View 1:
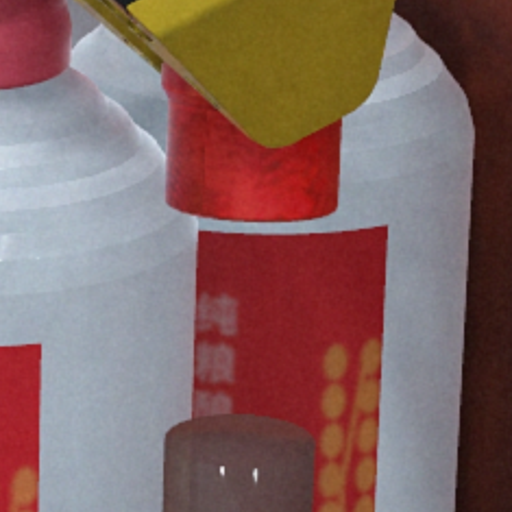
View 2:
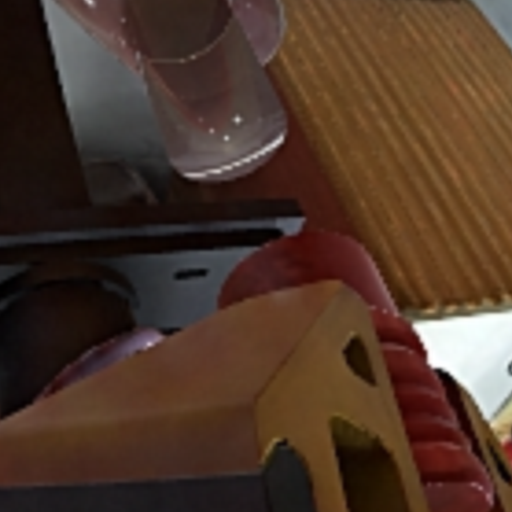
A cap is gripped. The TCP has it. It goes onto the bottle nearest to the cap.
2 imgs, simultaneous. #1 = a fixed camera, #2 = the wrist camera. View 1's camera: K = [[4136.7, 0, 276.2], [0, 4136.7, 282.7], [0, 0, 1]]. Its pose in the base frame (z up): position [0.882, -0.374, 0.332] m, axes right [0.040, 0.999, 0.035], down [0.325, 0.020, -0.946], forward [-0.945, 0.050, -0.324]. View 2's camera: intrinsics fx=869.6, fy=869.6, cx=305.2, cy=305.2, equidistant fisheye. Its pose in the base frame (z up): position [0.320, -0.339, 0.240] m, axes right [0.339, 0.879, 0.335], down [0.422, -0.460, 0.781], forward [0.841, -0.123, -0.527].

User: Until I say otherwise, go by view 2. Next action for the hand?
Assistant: Swing the cap's rear end 8° to the far side, pivoting on its leading end. Then slide it straight on.

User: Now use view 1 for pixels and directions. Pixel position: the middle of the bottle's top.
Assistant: (239, 440)

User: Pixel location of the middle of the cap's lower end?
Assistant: (251, 208)

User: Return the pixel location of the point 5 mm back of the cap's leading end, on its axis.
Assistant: (252, 167)

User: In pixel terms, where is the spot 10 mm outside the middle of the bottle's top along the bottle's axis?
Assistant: (242, 363)

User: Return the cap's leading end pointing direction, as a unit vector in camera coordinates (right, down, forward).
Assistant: [-0.04, 0.98, 0.19]

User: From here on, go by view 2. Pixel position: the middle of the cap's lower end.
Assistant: (295, 290)

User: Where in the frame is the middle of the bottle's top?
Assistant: (227, 137)

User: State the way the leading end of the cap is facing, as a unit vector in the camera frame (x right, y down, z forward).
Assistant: [-0.29, -0.71, 0.64]

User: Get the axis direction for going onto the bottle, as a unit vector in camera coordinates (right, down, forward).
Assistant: [-0.34, -0.78, 0.53]

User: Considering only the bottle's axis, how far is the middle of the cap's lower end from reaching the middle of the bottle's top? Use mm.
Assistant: 29.6 mm

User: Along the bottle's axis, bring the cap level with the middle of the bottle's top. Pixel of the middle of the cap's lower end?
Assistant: (229, 134)

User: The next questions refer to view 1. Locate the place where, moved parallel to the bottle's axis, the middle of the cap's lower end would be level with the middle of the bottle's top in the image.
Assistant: (243, 439)
